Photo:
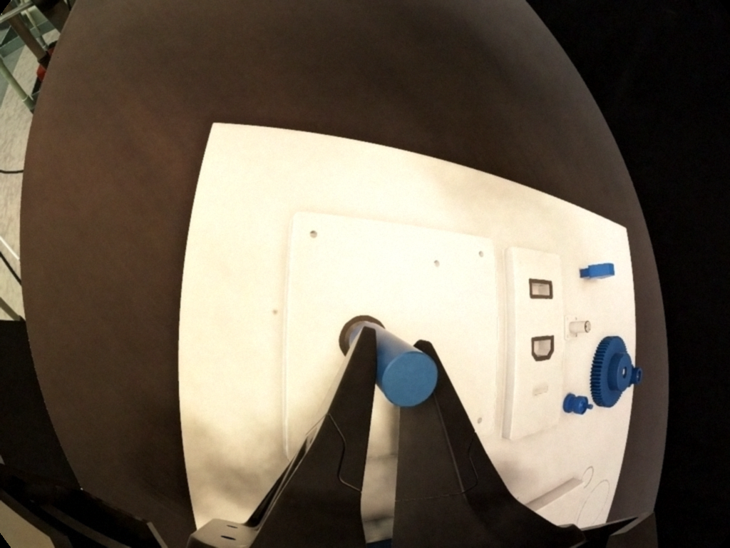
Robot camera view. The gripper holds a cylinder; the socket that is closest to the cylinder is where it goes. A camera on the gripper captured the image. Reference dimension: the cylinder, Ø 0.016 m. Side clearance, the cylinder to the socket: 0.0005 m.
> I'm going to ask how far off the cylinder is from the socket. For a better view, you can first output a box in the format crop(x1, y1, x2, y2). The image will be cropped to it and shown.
crop(320, 270, 470, 420)
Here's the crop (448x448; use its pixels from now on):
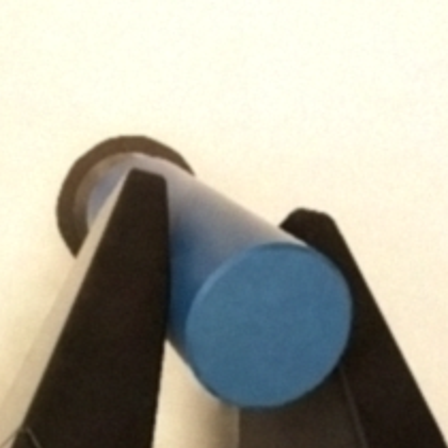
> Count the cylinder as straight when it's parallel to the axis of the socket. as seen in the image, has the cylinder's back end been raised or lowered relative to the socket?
it's been lowered.
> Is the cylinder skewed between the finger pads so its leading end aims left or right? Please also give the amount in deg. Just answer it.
0°
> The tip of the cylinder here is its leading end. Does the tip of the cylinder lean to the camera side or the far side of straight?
It leans to the far side, by 3°.
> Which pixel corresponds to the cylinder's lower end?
[143, 212]
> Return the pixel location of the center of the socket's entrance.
[130, 210]
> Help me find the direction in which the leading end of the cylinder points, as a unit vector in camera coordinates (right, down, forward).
[-0.23, -0.01, 0.97]
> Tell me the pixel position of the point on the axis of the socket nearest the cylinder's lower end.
[145, 213]
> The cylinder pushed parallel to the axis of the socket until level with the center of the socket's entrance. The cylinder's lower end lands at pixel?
[128, 210]
